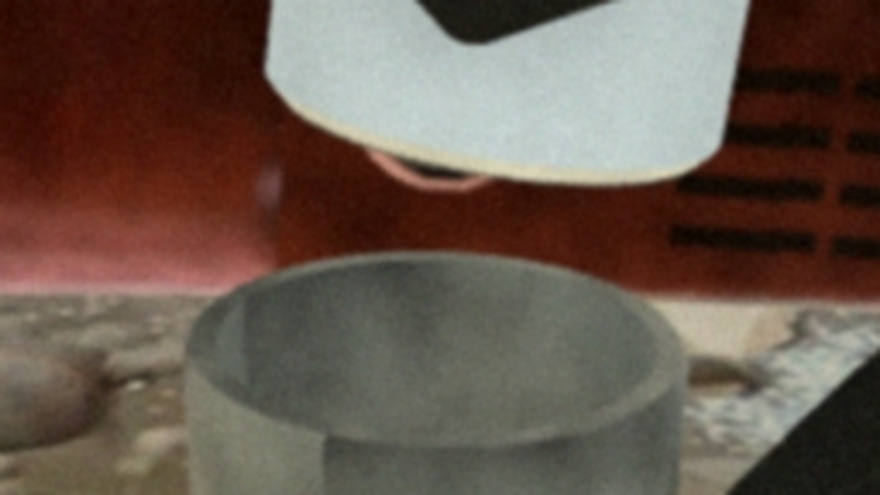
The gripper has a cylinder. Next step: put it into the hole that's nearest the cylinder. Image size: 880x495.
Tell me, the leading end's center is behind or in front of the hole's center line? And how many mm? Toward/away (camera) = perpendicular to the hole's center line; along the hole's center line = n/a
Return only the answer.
0 mm
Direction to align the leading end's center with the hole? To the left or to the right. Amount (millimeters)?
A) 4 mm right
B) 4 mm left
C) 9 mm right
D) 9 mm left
B
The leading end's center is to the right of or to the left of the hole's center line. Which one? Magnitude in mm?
4 mm right
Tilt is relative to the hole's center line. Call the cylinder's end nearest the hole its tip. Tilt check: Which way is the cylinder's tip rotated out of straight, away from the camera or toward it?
The tip is rotated 3° toward the camera.
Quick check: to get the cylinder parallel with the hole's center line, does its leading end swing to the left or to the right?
right
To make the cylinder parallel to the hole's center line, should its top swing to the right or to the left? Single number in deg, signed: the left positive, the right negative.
7
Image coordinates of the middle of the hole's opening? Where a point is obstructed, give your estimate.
(438, 339)
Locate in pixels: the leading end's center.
(492, 121)
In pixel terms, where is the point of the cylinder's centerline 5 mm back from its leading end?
(502, 56)
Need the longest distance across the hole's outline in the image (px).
442
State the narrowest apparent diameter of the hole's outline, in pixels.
173
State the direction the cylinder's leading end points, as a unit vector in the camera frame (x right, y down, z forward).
[-0.17, 0.90, 0.41]
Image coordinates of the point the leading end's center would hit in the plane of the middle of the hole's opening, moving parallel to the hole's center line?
(486, 338)
